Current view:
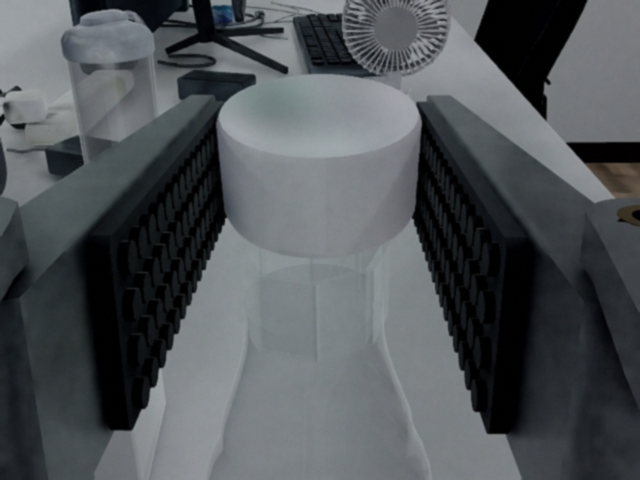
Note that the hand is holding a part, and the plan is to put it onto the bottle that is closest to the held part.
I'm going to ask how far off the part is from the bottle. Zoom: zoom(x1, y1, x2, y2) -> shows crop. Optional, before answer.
zoom(130, 0, 400, 270)
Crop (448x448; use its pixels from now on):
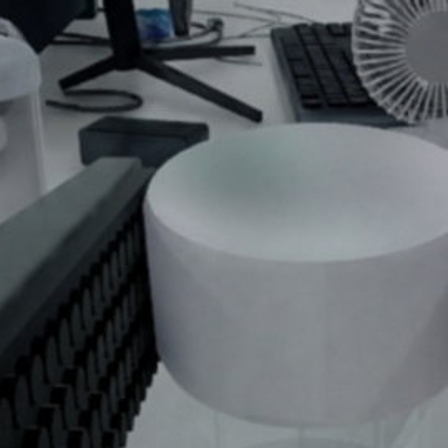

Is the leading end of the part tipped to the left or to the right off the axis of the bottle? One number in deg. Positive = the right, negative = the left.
0

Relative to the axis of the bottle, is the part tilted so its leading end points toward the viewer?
no

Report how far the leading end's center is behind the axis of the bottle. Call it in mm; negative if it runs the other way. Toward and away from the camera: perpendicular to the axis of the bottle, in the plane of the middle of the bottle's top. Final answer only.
1.7

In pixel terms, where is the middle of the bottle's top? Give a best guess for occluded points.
[300, 407]

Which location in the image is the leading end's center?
[314, 346]

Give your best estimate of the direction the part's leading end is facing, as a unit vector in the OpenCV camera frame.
[0.01, 0.83, 0.56]

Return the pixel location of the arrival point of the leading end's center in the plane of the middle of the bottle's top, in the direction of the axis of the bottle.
[315, 400]
